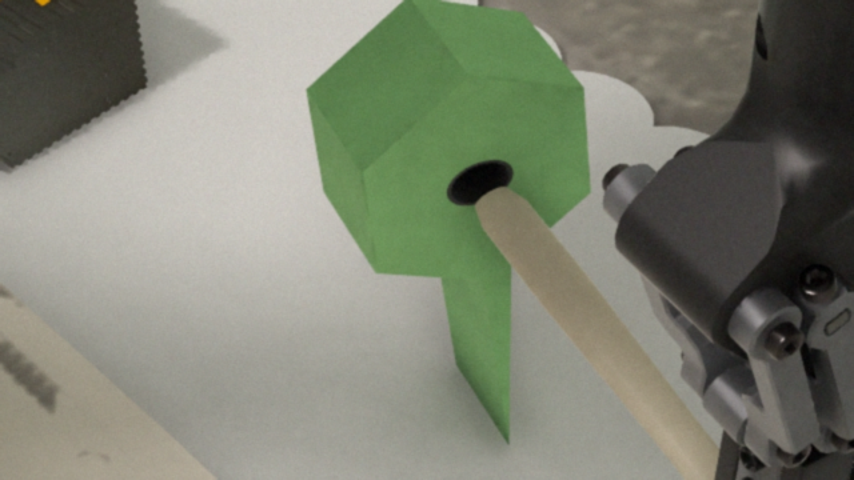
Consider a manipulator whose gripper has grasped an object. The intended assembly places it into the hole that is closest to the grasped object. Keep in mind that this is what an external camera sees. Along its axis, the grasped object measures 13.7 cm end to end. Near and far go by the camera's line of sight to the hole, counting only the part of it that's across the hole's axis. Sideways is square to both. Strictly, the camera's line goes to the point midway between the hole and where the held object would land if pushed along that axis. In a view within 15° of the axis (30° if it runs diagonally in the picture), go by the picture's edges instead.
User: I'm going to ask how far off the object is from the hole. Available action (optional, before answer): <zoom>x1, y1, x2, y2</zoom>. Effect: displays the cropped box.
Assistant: <zoom>360, 90, 630, 360</zoom>
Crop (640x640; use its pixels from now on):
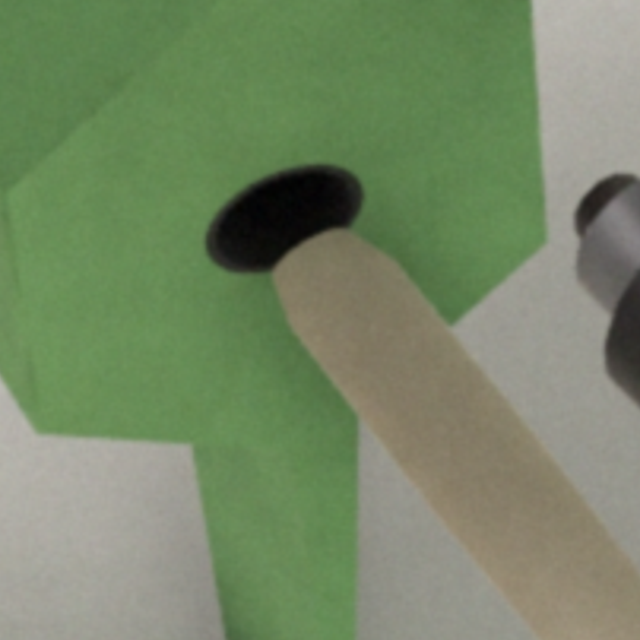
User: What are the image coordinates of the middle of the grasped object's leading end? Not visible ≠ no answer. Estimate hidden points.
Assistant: [305, 247]
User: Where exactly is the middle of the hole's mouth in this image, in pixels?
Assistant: [284, 219]
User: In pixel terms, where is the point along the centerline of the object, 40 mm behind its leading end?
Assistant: [564, 574]
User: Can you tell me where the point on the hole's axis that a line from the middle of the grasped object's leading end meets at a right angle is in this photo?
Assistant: [302, 244]
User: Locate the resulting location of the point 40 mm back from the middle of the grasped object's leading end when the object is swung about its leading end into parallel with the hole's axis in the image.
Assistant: [507, 525]
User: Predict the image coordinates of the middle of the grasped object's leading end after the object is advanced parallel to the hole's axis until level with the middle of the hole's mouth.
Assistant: [287, 221]
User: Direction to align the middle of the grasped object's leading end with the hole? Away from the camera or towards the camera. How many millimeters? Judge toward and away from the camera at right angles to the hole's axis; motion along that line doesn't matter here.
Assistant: Towards, 0.5 mm
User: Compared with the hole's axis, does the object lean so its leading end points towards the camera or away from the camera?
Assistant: Towards
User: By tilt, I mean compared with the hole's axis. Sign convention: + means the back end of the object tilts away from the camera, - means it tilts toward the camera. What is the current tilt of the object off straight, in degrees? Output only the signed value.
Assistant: +17
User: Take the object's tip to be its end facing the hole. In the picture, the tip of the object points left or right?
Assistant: left
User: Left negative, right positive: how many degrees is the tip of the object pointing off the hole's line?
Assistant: -2°
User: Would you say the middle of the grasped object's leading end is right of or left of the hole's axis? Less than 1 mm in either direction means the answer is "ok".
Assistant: ok
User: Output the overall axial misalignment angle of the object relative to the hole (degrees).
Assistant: 17 deg
